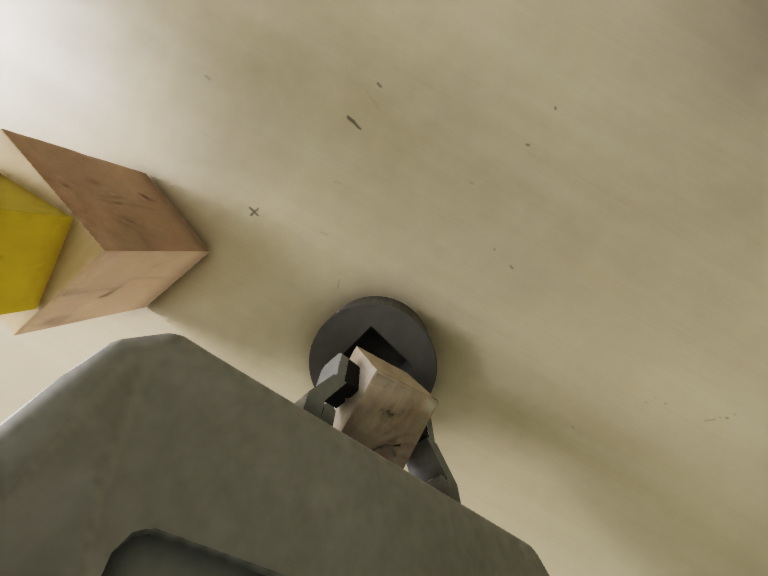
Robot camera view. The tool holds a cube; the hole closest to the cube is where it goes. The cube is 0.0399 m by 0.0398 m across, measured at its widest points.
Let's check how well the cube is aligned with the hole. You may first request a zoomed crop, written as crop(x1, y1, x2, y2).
crop(280, 300, 440, 460)
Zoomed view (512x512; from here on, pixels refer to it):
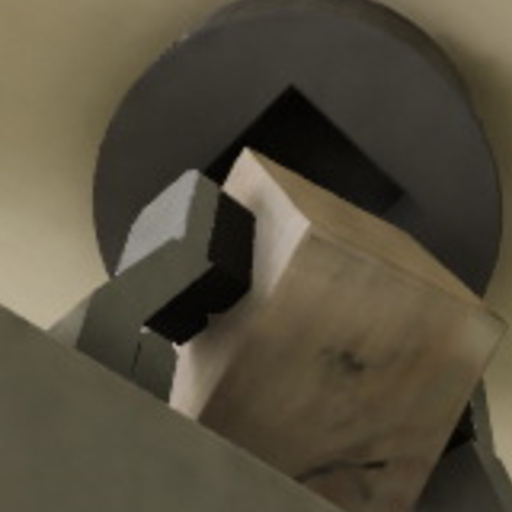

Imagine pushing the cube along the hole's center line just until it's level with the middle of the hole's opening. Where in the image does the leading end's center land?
(292, 216)

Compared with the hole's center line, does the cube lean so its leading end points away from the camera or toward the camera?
Away

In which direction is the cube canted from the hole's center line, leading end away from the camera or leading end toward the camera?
Away

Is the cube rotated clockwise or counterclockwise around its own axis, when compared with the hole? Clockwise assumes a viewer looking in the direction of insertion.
Counterclockwise

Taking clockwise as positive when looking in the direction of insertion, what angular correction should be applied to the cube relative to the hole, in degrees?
11°

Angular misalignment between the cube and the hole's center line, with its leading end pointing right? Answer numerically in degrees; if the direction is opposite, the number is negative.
-21

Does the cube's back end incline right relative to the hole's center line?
Yes

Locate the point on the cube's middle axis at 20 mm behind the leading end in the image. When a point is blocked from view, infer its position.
(307, 332)

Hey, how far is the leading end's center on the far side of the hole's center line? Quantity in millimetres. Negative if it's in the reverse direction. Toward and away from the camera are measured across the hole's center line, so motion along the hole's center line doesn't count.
+1

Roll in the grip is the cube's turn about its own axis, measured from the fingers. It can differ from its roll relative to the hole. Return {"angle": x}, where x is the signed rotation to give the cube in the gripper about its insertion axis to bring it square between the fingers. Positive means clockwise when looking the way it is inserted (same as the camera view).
{"angle": 8}

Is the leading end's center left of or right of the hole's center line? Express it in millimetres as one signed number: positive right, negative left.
0

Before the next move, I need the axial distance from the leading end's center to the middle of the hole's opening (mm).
30

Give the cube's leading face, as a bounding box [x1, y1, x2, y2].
[131, 145, 406, 412]

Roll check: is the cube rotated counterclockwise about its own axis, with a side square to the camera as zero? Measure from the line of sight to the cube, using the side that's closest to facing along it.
Yes

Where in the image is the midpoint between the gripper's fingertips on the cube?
(316, 288)

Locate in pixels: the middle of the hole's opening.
(294, 214)
